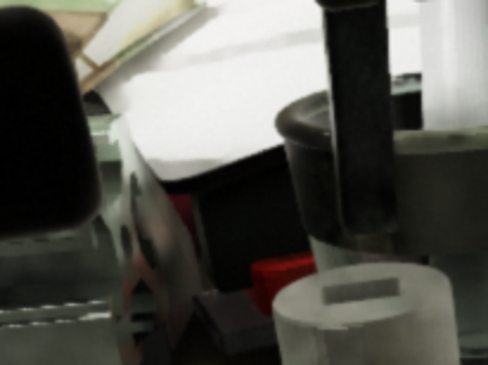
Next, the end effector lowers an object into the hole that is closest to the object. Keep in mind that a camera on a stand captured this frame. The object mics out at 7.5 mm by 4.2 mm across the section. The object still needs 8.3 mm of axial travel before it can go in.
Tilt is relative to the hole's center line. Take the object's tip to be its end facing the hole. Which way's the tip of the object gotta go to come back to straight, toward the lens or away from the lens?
Toward
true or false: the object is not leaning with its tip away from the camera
false
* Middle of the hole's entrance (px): (362, 290)
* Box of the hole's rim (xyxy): [321, 276, 404, 305]
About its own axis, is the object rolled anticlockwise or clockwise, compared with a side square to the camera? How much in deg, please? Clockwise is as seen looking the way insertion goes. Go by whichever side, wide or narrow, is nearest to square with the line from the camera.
Anticlockwise, 9°
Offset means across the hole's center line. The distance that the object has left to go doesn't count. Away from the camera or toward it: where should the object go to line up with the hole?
Toward it
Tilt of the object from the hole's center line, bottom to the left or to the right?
Left
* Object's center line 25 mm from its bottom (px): (357, 47)
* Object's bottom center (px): (369, 228)
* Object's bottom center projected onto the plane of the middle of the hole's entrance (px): (377, 285)
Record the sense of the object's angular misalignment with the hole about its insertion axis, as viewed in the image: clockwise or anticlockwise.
anticlockwise
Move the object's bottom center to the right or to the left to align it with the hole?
Left
